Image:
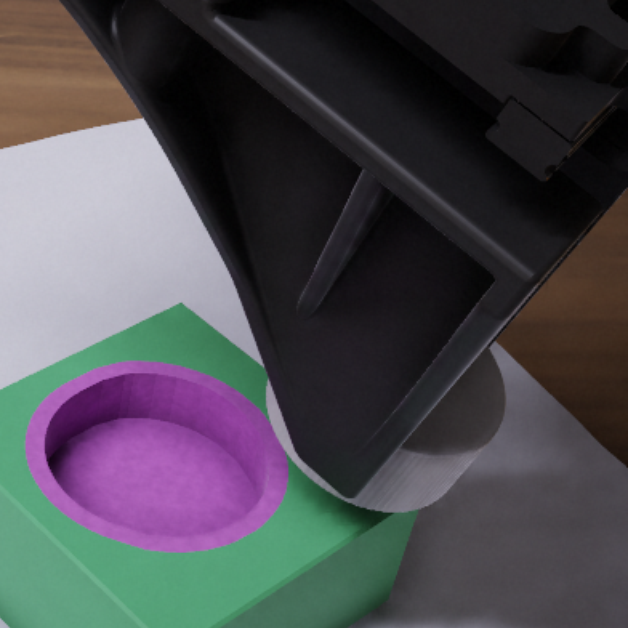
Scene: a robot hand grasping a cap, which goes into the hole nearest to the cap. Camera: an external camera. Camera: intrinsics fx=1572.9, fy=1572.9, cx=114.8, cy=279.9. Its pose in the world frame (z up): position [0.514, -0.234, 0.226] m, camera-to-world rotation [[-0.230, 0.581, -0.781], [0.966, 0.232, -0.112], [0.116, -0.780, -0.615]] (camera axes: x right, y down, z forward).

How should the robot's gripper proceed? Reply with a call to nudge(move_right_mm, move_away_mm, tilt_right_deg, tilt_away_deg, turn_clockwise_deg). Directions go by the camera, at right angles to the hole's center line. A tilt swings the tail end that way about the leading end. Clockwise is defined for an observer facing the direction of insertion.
nudge(-34.4, -10.1, -14, 8, 0)

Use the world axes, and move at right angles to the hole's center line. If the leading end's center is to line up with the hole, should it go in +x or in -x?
+x

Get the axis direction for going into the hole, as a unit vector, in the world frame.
[0.00, 0.00, -1.00]

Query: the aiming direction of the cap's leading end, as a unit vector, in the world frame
[-0.13, -0.23, -0.96]

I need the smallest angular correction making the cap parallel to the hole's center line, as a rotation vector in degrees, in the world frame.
[14, -7, 0]
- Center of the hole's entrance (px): (157, 450)
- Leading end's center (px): (367, 422)
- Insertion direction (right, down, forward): [-0.12, 0.78, 0.62]
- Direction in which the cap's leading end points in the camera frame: [-0.31, 0.62, 0.72]
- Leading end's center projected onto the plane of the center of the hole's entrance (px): (356, 460)
